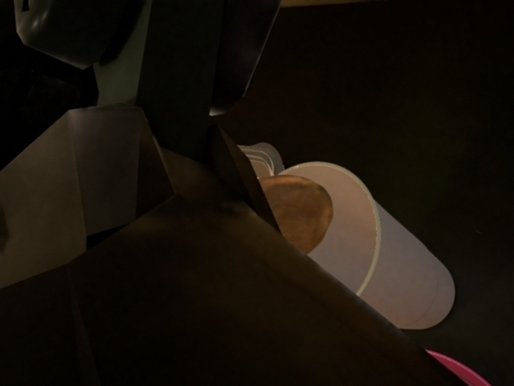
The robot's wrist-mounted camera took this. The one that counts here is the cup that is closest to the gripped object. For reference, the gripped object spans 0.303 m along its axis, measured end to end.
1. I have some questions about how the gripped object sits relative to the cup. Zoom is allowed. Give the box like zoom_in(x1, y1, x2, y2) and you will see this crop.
zoom_in(150, 66, 470, 386)
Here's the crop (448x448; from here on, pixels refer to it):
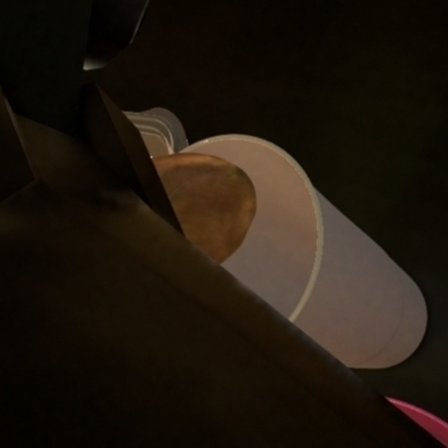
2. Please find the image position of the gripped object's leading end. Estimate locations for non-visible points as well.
(244, 226)
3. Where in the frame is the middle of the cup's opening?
(212, 244)
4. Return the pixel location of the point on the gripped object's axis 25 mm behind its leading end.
(214, 222)
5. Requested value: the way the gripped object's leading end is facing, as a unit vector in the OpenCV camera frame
[0.55, 0.11, 0.83]
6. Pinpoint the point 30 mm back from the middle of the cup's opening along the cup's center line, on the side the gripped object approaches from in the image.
(169, 226)
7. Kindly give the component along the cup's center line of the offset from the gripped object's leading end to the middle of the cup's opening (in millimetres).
2
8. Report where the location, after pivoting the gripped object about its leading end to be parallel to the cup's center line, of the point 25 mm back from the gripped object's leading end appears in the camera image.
(209, 209)
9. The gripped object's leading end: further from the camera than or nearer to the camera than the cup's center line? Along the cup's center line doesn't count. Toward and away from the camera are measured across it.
nearer
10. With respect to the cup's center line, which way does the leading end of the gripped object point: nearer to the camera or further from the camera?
further
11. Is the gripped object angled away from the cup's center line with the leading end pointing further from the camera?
yes
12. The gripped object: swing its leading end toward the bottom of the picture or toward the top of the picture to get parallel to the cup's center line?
down
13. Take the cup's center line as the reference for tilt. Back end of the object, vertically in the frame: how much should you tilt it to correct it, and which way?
8°, up
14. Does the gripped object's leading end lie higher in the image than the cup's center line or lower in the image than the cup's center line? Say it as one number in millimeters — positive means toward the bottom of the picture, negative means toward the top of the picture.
-12
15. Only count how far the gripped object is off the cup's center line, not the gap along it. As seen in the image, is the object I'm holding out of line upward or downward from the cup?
upward
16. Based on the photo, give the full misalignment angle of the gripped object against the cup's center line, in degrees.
12
